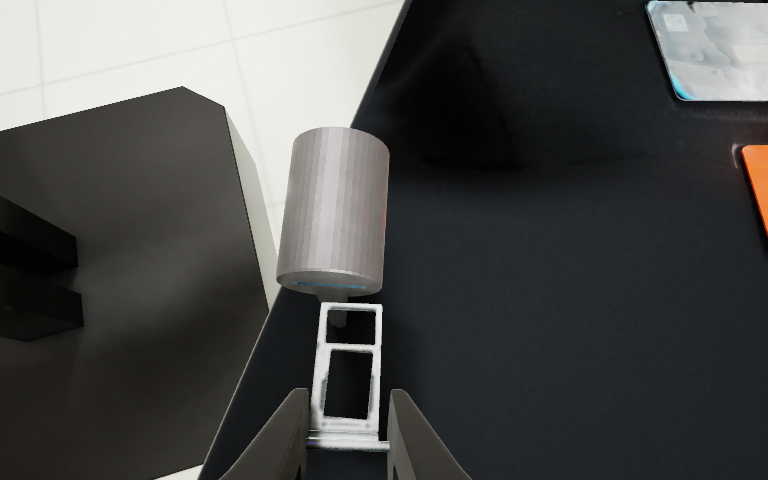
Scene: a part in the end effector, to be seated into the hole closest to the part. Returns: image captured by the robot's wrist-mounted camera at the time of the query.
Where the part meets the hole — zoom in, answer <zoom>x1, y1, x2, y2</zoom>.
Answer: <zoom>190, 190, 480, 480</zoom>
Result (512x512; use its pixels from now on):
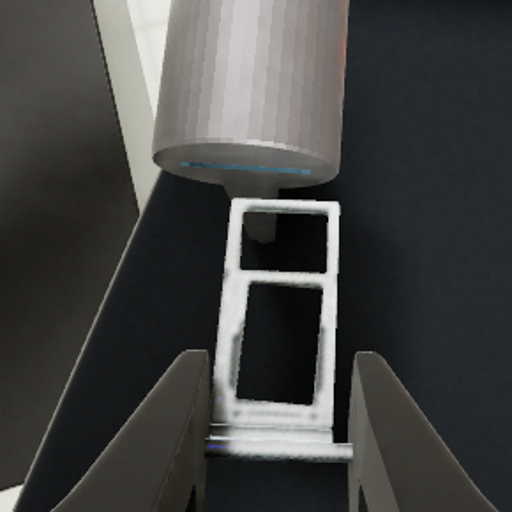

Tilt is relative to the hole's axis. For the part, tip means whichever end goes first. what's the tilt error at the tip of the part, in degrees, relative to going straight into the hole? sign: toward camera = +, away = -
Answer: -8°

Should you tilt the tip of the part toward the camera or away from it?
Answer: toward

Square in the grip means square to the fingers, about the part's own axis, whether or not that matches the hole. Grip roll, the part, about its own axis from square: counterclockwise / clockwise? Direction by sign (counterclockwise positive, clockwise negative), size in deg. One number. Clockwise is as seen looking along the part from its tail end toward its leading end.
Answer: 0

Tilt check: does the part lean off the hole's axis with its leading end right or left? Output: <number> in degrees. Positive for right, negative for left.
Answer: -1

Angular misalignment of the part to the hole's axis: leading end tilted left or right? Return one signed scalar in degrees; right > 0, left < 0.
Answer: -1
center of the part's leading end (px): [285, 200]
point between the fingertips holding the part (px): [280, 390]
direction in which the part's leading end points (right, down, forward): [0.02, -0.89, 0.45]
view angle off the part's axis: 71°
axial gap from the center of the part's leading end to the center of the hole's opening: 0.48 cm
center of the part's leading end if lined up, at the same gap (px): [242, 201]
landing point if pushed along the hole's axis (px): [288, 165]
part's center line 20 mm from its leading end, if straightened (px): [274, 353]
